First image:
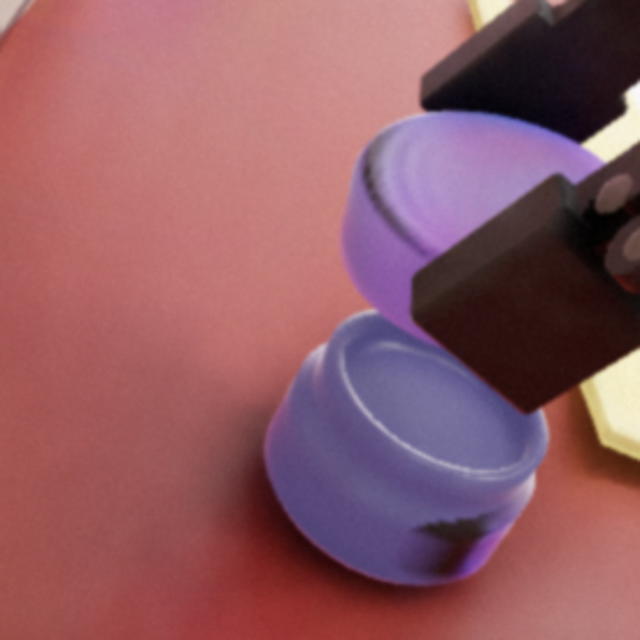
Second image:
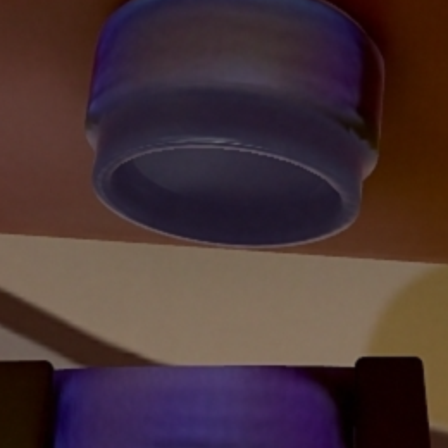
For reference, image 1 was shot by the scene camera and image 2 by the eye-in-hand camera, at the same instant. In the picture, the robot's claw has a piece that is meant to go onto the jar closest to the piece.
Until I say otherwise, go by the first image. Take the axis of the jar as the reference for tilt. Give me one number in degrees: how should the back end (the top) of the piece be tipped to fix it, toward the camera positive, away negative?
-10°

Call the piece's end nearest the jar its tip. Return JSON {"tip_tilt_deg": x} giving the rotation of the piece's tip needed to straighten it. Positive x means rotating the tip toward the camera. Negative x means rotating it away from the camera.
{"tip_tilt_deg": 10}
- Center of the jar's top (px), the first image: (441, 389)
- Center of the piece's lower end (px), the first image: (484, 261)
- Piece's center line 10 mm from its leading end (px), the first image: (505, 194)
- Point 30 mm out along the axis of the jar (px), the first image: (554, 204)
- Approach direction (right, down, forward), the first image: [-0.46, 0.76, 0.46]
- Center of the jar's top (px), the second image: (225, 200)
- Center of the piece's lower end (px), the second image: (206, 369)
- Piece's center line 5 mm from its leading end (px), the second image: (207, 413)
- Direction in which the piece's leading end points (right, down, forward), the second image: [-0.01, -1.00, 0.00]
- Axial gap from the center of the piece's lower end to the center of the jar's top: 19.4 mm
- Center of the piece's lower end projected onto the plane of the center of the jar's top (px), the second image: (223, 211)
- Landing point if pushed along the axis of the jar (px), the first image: (415, 378)

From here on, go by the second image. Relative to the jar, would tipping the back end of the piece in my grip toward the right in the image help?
No

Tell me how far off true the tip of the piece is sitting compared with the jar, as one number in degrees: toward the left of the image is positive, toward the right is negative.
7°
